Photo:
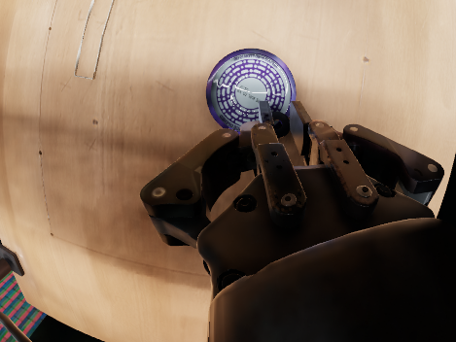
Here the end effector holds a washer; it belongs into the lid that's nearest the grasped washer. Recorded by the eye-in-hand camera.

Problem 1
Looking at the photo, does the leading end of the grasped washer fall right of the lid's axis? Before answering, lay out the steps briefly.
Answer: Leading end at (277, 125), lid at (251, 93)
Gap along the axis ≈ 5.0 mm
Pushed straight in, it lands at (276, 124)
Its miss has a component of 24.8 px right
Scale that way ≈ 1.35 px/mm
Offset = 24.8 / 1.35 = 18.4 mm
Answer: yes
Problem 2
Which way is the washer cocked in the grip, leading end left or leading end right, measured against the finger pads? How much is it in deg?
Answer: Hard to tell from this view: somewhere between 45° left and 37° right. I'd look again from closer, or from another side.
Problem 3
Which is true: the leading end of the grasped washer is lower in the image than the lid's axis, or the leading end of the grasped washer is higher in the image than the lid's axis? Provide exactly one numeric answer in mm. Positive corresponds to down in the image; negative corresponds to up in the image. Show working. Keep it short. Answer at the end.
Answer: Leading end at (277, 125), lid at (251, 93)
Gap along the axis ≈ 5.0 mm
Pushed straight in, it lands at (276, 124)
Its miss has a component of 31.2 px down in the image
Scale that way ≈ 1.36 px/mm
Offset = 31.2 / 1.36 = 22.9 mm
Answer: 22.9
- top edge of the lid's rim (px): (251, 52)
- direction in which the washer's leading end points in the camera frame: [0.00, 0.31, 0.95]
